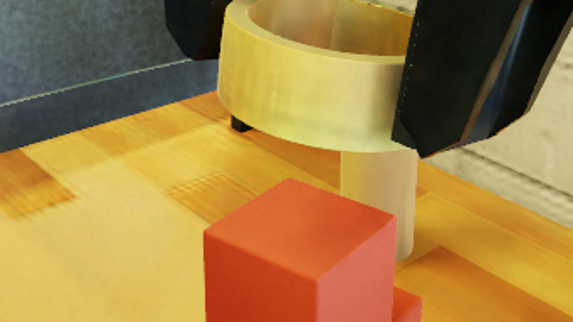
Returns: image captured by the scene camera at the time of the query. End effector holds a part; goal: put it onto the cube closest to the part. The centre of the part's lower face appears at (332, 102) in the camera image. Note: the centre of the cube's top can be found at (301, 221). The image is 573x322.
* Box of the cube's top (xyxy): [199, 174, 399, 280]
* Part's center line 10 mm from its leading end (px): (340, 49)
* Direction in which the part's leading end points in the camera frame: [-0.14, 0.93, 0.33]
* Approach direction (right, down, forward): [-0.01, 0.93, 0.36]
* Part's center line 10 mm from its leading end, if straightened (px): (333, 49)
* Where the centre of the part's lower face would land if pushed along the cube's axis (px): (330, 257)

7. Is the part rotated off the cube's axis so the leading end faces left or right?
Left

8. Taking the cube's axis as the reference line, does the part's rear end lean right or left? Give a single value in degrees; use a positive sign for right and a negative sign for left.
8

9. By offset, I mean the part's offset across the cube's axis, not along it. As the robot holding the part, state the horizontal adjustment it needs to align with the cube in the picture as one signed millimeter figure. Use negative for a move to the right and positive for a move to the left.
+5.8 mm

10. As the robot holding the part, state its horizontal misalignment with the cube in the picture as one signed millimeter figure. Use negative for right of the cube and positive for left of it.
-5.8 mm

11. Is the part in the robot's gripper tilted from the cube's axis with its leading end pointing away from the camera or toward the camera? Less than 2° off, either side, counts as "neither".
neither

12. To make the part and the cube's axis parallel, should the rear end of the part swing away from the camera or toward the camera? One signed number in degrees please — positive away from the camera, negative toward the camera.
-1

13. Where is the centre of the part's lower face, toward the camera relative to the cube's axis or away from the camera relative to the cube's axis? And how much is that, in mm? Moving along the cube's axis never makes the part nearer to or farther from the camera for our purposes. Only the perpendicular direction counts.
13.2 mm toward
